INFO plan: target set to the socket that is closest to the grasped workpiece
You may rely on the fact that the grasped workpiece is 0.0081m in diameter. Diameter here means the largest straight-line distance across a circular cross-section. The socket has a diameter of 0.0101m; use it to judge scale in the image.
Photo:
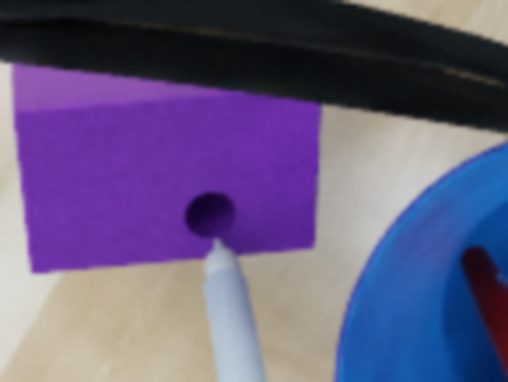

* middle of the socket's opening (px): [210, 215]
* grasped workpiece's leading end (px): [217, 239]
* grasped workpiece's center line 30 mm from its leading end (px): [236, 344]
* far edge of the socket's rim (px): [216, 236]
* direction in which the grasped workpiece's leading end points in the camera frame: [-0.01, -0.67, 0.74]
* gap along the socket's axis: 1.2 mm
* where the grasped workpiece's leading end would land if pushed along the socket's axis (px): [216, 235]

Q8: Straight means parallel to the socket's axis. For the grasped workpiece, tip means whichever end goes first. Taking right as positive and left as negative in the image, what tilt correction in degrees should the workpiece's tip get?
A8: -4°

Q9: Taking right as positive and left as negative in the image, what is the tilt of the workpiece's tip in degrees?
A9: 4°

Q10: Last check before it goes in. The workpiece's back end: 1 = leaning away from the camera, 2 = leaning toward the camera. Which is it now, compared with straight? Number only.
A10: 1

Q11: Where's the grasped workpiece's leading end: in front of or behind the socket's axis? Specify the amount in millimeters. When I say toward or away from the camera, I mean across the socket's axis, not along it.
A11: behind, 4.9 mm

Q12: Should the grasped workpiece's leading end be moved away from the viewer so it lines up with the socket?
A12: no
